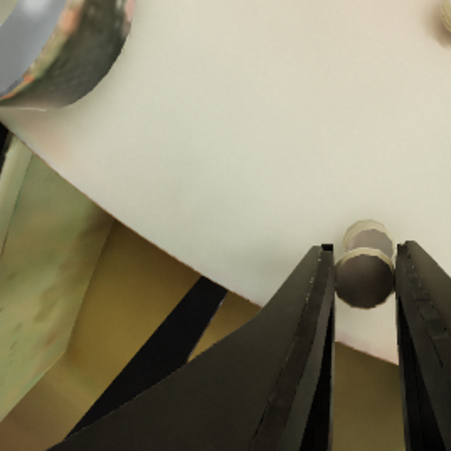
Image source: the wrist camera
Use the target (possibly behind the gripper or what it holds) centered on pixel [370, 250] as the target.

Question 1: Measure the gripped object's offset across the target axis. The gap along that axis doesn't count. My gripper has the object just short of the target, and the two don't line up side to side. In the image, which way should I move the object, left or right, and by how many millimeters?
Right, 3.8 mm
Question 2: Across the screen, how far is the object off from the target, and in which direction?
3.8 mm to the left
